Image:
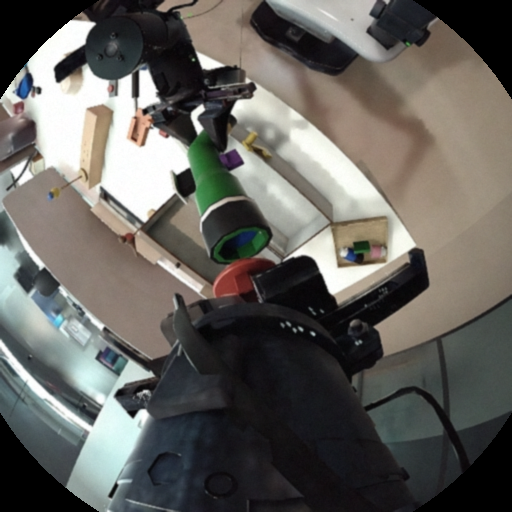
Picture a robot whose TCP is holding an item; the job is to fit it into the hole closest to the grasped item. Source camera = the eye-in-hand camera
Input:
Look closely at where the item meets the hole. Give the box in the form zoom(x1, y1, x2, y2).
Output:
zoom(180, 190, 300, 310)
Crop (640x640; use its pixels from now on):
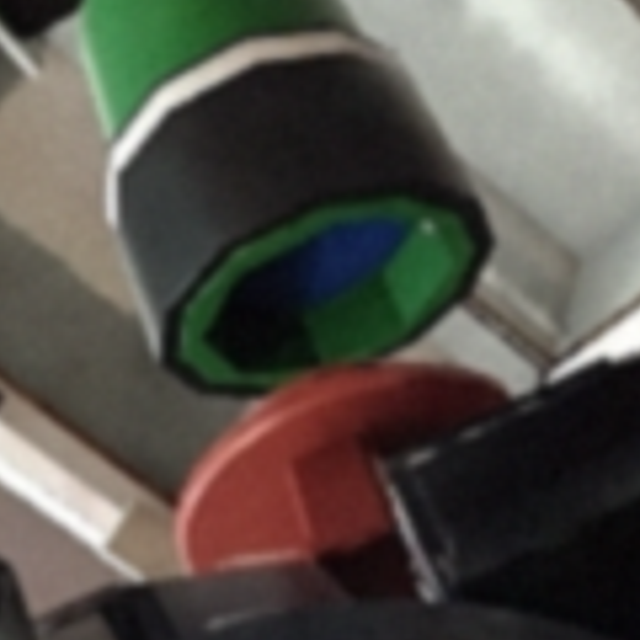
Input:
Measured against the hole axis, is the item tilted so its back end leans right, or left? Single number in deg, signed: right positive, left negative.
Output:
-2
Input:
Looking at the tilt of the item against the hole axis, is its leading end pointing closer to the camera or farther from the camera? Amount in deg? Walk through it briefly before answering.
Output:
If it were straight, the item would be seen about 68° from end-on
It's seen about 52° from end-on
Its back end leans 68 - 52 = 16° closer to the camera, so its leading end points farther from the camera
Final answer: 16° farther
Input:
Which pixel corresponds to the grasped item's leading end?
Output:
(344, 447)
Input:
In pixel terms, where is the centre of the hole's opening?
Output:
(330, 302)
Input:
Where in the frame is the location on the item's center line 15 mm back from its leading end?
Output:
(370, 520)
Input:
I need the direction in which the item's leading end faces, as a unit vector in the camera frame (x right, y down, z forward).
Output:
[-0.30, -0.68, 0.67]
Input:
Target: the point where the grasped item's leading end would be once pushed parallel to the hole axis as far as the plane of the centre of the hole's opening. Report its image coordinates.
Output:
(291, 320)
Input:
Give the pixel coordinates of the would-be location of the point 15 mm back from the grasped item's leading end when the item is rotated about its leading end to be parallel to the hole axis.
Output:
(379, 529)
